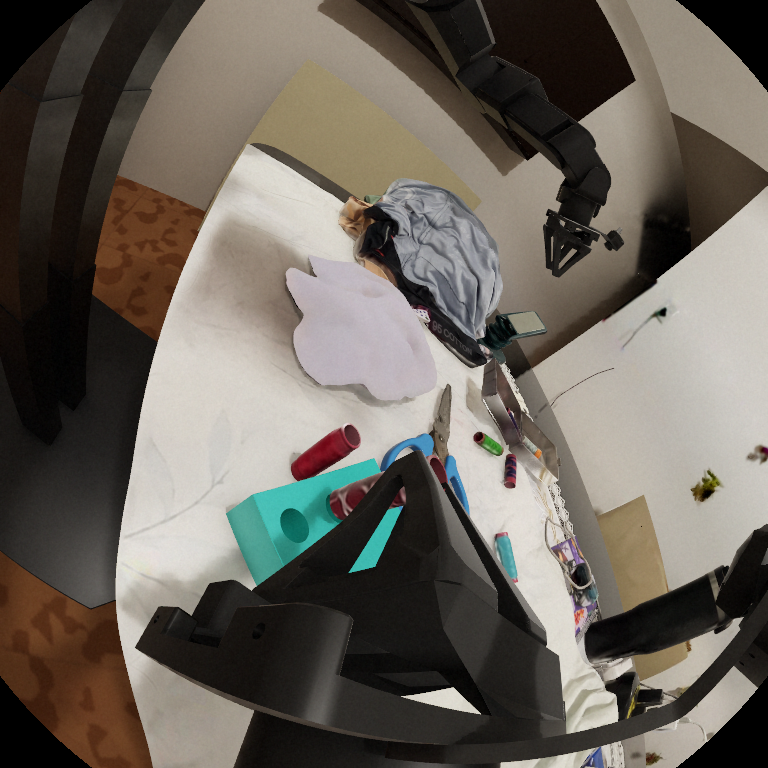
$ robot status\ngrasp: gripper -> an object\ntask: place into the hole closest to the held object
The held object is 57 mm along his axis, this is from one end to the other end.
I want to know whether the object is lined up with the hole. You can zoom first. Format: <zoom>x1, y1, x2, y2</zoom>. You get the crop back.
<zoom>280, 450, 380, 550</zoom>
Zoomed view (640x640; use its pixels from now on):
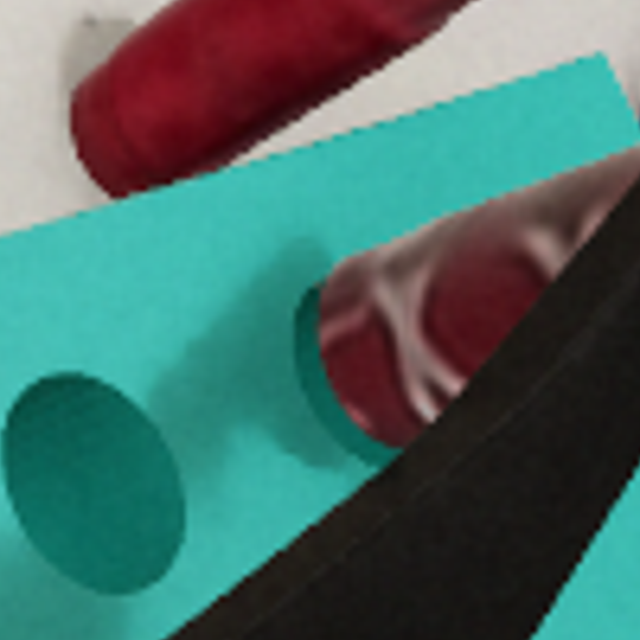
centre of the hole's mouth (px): (371, 371)
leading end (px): (382, 353)
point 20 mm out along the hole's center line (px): (525, 300)
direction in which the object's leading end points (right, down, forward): [-0.74, 0.43, 0.52]
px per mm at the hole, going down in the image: 12.2
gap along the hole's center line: 10.3 mm
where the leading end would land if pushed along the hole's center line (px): (306, 387)
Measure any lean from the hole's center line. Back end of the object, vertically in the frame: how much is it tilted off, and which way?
6.1°, down
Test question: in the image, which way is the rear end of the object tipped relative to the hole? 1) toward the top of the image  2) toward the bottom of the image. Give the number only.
2
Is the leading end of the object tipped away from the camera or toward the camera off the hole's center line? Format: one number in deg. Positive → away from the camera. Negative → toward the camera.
-2.9
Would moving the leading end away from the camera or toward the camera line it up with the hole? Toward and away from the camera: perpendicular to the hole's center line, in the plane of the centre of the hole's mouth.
away
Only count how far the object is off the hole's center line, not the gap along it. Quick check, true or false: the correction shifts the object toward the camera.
False
